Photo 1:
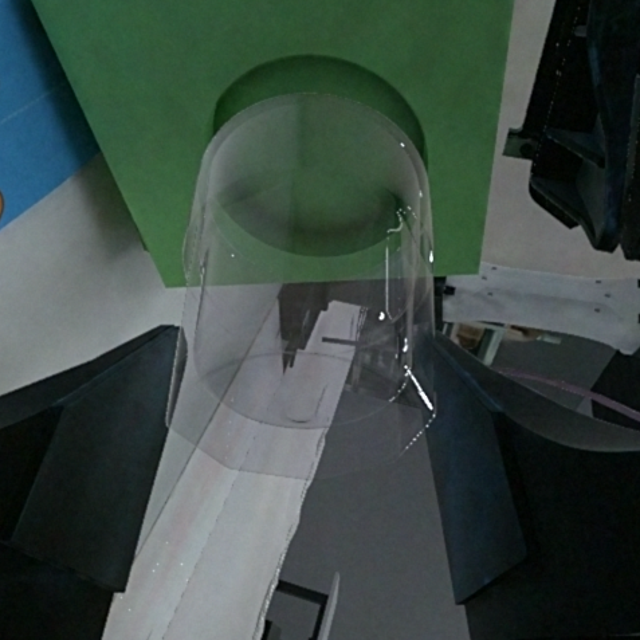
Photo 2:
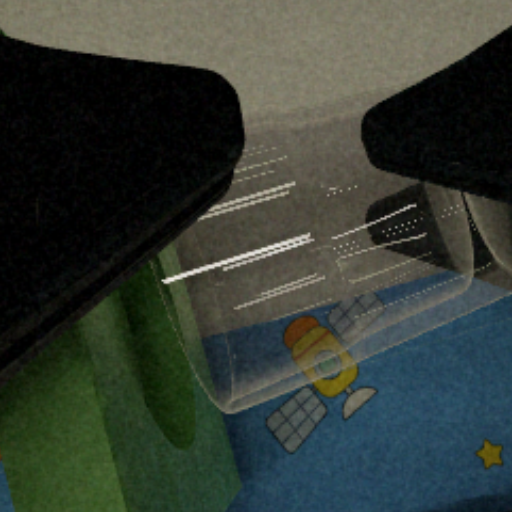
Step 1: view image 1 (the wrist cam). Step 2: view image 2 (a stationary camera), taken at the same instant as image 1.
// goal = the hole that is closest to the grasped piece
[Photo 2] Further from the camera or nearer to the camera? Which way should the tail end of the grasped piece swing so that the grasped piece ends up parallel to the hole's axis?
further

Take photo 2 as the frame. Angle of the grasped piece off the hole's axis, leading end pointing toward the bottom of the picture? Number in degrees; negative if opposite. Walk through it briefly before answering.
Leading end at [186, 277]
50 mm back along its center line: [348, 224]
If it were straight, that would be at [349, 228]
The difference has a component of 3.9 px toward the top of the picture
At about 3.45 px/mm, that's 3.9 / 3.45 = 1.1 mm
Its tail end leans asin(1.1 / 50) = 1° that way, so its leading end points toward the bottom of the picture
Final answer: 1
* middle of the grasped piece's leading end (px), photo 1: [314, 203]
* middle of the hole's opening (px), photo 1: [315, 171]
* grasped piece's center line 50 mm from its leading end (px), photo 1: [308, 300]
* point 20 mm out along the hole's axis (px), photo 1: [311, 201]
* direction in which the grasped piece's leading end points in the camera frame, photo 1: [-0.01, -0.71, 0.71]
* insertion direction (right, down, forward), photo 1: [0.03, -0.70, 0.72]
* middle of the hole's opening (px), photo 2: [148, 308]
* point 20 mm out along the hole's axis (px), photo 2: [213, 288]
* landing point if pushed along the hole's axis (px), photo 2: [144, 290]
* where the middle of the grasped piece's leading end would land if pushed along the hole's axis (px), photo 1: [317, 184]
